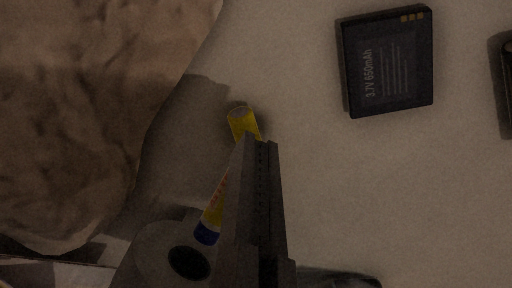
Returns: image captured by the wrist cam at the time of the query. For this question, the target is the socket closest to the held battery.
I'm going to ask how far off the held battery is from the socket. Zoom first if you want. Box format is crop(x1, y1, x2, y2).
crop(150, 170, 260, 280)
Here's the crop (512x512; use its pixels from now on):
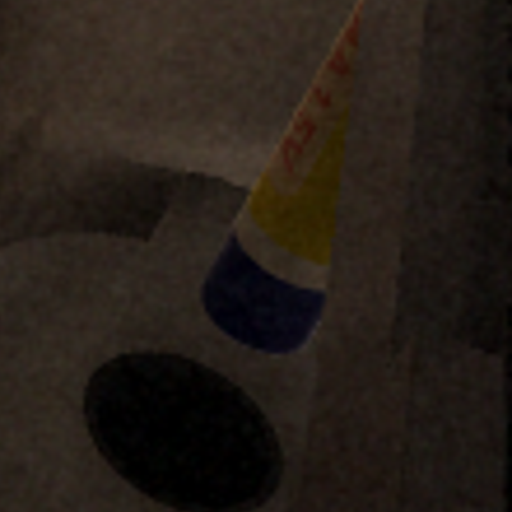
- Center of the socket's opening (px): (184, 432)
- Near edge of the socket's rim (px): (150, 487)
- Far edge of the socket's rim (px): (216, 380)
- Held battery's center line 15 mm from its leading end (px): (324, 190)
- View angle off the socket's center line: 50°
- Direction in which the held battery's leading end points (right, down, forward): [-0.46, 0.81, 0.36]
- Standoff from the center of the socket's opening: 11 mm
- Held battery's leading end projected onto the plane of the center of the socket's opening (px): (190, 418)

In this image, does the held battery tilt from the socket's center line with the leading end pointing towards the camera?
Yes

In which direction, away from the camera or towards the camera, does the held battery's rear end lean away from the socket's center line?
Away
